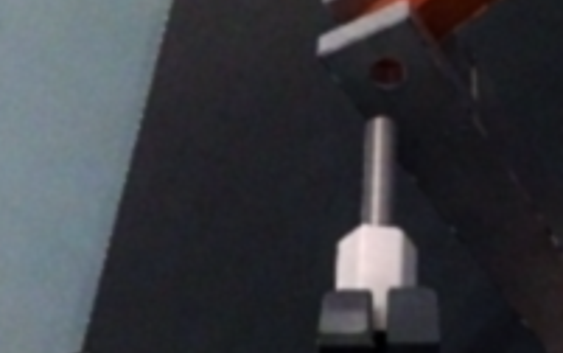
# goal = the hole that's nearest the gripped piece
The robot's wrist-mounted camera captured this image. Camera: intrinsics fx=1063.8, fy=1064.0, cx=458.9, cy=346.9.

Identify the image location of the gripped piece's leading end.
(381, 124)

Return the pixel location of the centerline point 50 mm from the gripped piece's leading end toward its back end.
(373, 350)

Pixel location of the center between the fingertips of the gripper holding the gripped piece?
(380, 327)

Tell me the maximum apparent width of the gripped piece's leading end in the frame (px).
31 px

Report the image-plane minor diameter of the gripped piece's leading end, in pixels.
20 px

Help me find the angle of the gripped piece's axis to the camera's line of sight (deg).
50°

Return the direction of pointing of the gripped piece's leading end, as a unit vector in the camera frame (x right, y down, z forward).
[-0.01, -0.88, 0.48]

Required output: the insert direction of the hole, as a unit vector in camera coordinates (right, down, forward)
[-0.01, -0.82, 0.57]

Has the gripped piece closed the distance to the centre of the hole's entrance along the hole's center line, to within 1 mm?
No

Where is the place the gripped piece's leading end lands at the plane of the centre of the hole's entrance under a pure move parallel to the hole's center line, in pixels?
(383, 93)

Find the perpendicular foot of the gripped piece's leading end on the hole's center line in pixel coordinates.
(386, 103)

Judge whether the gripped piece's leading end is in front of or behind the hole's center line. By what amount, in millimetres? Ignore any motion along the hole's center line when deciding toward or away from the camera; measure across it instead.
Behind, 5.3 mm

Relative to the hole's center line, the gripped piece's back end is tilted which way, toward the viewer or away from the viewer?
Away
